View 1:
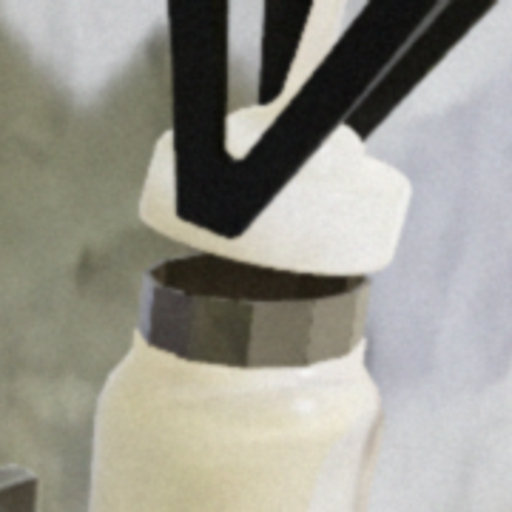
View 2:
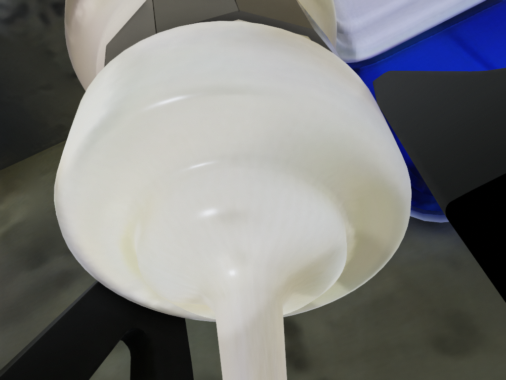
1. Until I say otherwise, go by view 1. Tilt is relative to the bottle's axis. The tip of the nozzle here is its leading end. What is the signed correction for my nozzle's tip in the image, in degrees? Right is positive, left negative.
9°
